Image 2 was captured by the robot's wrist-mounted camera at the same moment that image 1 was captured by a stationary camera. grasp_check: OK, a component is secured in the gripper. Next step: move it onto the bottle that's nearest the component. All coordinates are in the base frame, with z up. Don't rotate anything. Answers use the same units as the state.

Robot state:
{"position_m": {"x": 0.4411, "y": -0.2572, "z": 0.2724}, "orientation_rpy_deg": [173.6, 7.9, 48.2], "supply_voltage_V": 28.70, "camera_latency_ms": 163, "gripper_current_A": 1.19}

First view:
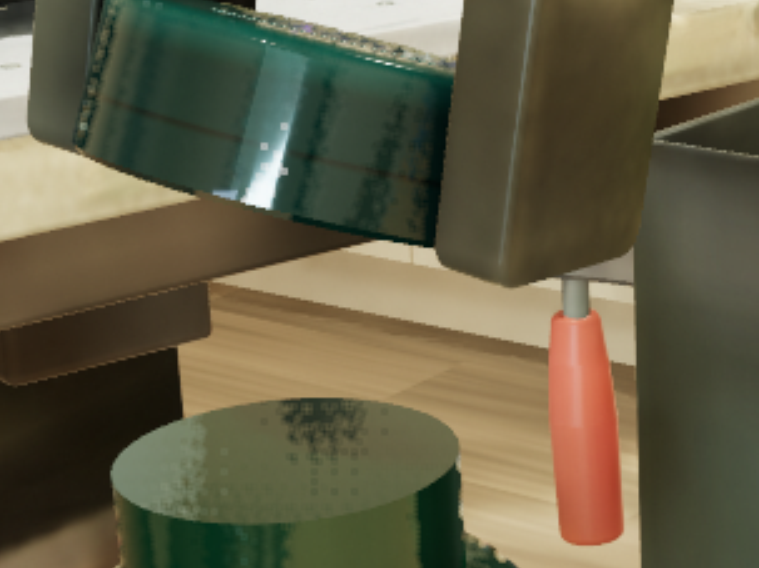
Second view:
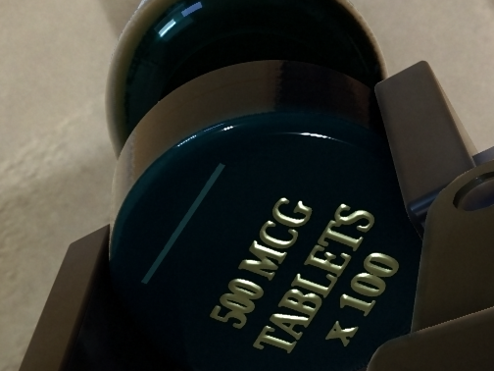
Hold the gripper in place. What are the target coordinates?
{"x": 0.4411, "y": -0.2572, "z": 0.2724}
